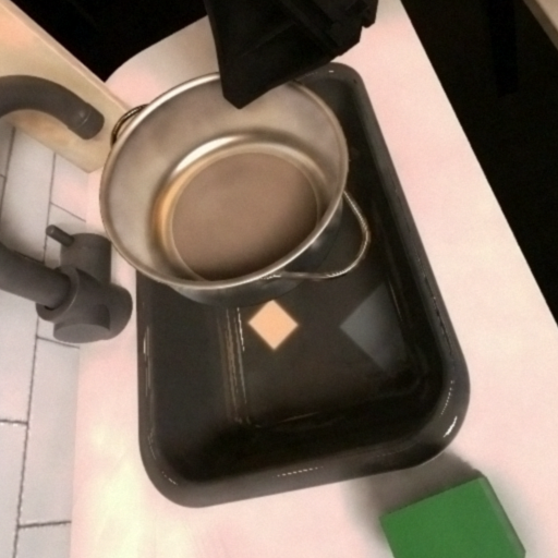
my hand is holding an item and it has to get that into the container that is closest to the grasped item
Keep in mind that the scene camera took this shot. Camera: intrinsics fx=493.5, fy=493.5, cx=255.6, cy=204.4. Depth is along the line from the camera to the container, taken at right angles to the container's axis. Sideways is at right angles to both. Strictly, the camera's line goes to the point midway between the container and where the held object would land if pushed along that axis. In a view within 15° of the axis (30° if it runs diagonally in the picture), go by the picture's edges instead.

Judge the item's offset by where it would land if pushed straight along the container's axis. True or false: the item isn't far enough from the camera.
False
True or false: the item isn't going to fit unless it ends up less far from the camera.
True
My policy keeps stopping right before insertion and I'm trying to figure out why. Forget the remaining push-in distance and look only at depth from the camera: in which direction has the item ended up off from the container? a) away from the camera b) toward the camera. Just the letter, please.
a
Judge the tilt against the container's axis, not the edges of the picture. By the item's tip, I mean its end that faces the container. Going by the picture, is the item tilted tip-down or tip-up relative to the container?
tip-down
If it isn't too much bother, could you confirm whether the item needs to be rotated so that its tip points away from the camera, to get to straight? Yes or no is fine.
No
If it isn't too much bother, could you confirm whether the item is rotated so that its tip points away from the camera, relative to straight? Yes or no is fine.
Yes
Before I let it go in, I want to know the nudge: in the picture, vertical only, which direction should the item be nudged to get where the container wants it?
Down
